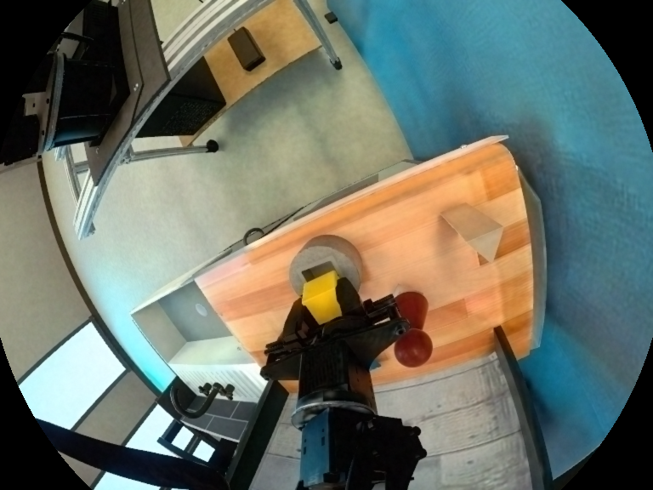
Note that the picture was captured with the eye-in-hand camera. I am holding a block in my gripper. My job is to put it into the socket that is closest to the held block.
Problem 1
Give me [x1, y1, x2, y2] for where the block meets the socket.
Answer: [270, 250, 380, 360]
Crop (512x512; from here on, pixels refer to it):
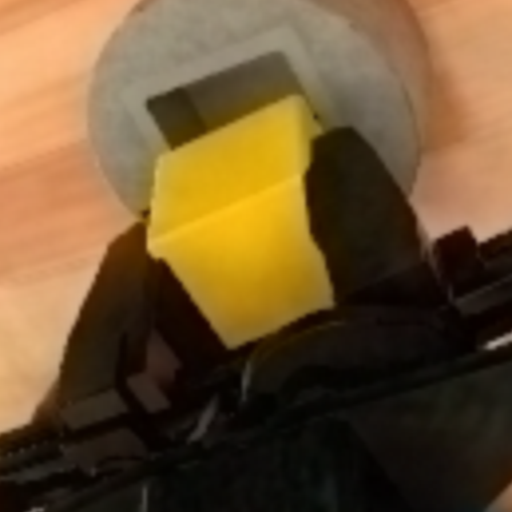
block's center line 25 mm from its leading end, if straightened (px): (231, 263)
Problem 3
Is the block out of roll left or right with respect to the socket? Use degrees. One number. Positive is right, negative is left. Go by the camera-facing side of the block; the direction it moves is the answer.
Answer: 0
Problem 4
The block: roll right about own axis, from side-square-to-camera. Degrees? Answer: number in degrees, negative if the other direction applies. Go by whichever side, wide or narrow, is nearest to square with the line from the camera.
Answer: -26
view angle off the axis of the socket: 34°
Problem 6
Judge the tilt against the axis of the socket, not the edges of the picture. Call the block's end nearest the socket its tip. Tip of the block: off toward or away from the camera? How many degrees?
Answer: Away, 6°
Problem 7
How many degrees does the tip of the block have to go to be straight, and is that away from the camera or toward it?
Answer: 6°, toward the camera
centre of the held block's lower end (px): (263, 184)
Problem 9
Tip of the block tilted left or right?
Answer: Left
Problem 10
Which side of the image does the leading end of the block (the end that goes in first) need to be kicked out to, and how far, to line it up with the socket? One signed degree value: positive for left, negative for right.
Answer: -12°
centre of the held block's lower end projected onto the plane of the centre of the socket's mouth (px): (269, 170)
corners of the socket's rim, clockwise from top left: (142, 100), (281, 48), (353, 182), (216, 225)
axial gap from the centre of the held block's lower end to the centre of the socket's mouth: 5.0 mm
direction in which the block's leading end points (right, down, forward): [-0.01, -0.36, 0.93]
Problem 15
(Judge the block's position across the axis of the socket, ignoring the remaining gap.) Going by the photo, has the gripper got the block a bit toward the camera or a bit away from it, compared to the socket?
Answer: A bit away from the camera, 3.8 mm.
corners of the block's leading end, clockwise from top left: (155, 155), (299, 88), (369, 210), (231, 269)
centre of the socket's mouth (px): (247, 142)
